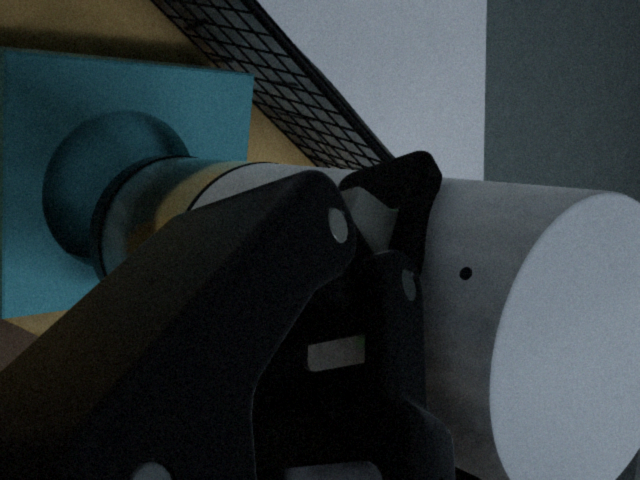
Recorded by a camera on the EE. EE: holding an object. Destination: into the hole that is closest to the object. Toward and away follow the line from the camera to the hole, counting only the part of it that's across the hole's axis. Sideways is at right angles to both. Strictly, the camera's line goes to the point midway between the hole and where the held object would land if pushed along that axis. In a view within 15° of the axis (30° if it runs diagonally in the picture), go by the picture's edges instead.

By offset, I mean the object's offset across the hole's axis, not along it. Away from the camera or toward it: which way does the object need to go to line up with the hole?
toward

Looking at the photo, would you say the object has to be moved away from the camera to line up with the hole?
No

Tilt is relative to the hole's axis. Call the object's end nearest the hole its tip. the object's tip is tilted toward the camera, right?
no

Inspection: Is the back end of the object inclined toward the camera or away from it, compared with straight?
The back end is inclined 8° toward the camera.

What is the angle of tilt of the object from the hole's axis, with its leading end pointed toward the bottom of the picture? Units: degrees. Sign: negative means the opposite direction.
6

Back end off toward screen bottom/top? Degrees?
Toward screen top, 6°
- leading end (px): (168, 236)
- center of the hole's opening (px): (123, 191)
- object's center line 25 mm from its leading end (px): (198, 244)
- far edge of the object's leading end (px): (231, 266)
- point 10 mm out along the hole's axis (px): (135, 197)
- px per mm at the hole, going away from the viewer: 2.3
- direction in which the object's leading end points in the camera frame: [-0.59, -0.12, 0.80]
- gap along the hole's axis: 25.8 mm
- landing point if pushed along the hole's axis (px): (136, 219)
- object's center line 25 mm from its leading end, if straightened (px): (203, 254)
